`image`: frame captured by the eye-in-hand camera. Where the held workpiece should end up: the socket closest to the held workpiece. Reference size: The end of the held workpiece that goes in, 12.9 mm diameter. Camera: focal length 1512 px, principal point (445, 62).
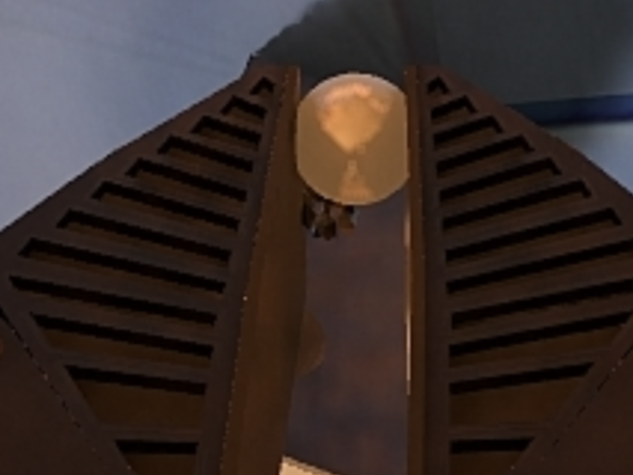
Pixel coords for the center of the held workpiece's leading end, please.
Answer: (315, 236)
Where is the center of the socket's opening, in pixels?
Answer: (269, 332)
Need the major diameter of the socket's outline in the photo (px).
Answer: 120
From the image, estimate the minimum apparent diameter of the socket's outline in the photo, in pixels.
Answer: 84
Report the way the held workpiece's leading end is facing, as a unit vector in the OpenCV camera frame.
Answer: [-0.33, 0.74, 0.59]
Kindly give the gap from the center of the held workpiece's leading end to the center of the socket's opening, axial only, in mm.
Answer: 19.4
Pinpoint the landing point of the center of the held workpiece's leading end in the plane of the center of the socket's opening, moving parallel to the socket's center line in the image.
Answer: (262, 356)
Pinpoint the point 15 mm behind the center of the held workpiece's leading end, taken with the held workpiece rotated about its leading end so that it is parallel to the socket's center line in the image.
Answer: (360, 132)
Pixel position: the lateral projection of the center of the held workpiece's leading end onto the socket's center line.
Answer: (321, 213)
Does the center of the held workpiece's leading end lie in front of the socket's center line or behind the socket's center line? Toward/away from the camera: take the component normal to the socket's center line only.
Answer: In front
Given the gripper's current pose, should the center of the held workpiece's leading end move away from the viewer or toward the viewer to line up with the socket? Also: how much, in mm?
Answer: 4.0 mm away
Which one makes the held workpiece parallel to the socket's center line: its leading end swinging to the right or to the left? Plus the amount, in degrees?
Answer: 1° left
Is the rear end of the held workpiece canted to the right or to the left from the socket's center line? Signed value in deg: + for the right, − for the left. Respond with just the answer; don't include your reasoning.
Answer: -1
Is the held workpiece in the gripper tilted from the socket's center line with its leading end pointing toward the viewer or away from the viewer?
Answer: Away
